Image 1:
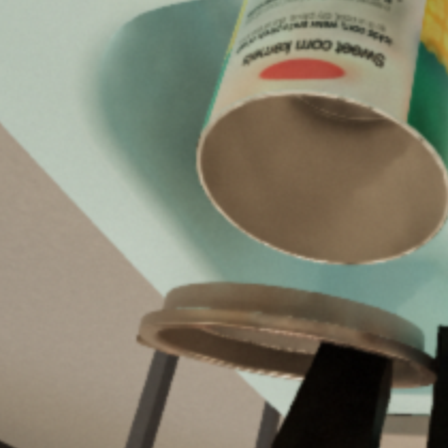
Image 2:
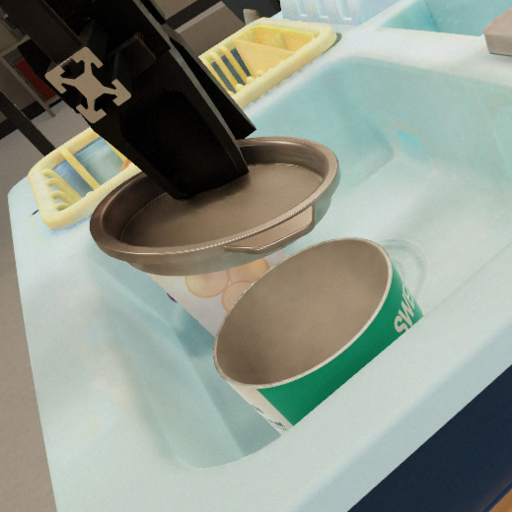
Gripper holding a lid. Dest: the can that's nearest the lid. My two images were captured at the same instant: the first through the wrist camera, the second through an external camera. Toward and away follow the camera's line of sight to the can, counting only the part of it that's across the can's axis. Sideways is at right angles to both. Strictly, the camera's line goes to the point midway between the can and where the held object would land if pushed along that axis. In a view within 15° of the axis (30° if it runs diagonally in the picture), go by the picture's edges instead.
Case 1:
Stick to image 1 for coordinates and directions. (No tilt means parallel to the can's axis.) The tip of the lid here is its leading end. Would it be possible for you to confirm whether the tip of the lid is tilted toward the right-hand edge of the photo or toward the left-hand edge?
It is tilted toward the left-hand edge.
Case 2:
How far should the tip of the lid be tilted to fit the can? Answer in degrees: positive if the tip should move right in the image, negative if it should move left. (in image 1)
+3°
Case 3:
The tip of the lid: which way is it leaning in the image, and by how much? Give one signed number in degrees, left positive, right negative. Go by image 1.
3°
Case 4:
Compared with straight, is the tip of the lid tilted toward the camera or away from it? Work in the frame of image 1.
The tip is tilted 16° toward the camera.
